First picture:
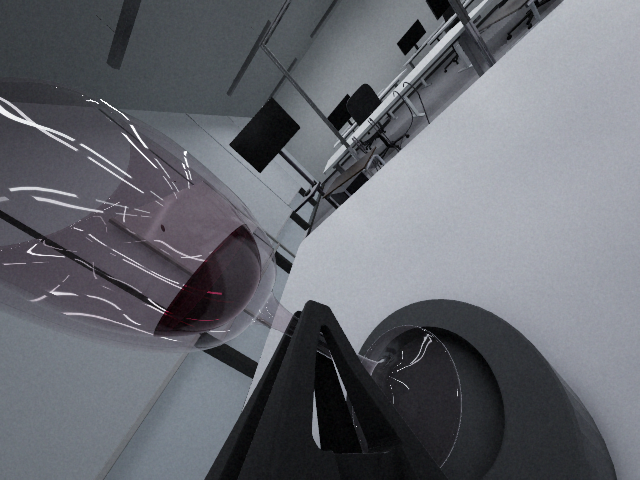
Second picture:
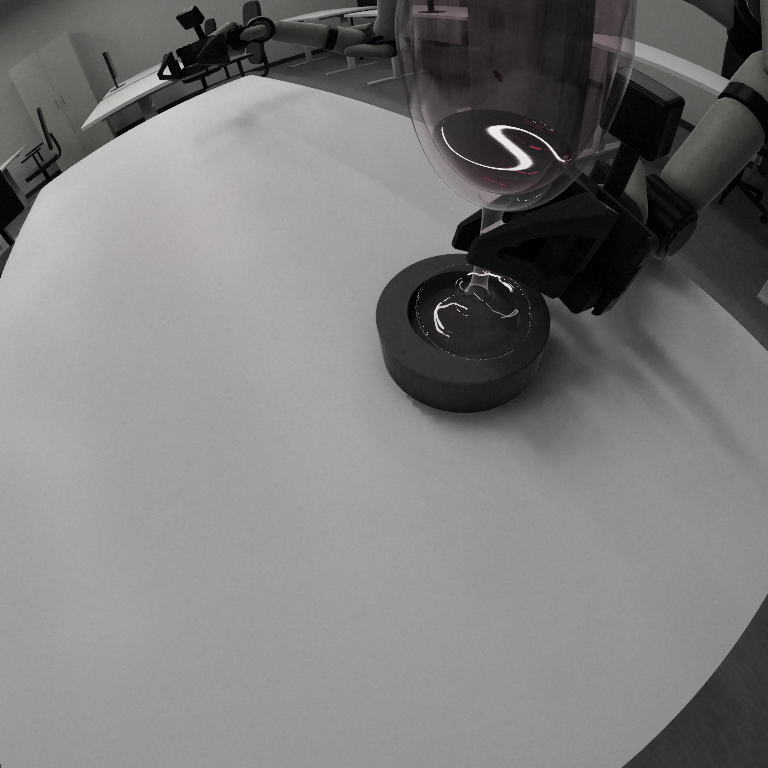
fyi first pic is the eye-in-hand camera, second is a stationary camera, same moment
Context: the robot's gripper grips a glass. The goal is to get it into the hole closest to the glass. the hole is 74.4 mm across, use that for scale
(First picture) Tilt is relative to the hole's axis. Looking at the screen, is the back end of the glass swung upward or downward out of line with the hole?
downward
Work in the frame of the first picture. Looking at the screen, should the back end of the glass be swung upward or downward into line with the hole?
upward
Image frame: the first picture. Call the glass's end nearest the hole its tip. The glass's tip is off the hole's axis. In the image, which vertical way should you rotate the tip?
Down
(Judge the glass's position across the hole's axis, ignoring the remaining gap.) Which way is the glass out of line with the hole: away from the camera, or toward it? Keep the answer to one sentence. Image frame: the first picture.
It is out of line away from the camera.
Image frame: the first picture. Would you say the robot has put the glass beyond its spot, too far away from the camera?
Yes
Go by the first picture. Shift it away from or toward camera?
Toward
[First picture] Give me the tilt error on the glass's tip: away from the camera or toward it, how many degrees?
Toward the camera, 6°
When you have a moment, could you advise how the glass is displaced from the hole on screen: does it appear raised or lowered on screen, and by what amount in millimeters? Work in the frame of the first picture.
Lowered, 7.1 mm
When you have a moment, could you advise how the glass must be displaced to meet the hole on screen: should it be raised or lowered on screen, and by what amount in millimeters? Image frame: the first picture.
Raised, 7.1 mm
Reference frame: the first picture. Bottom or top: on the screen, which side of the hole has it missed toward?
bottom
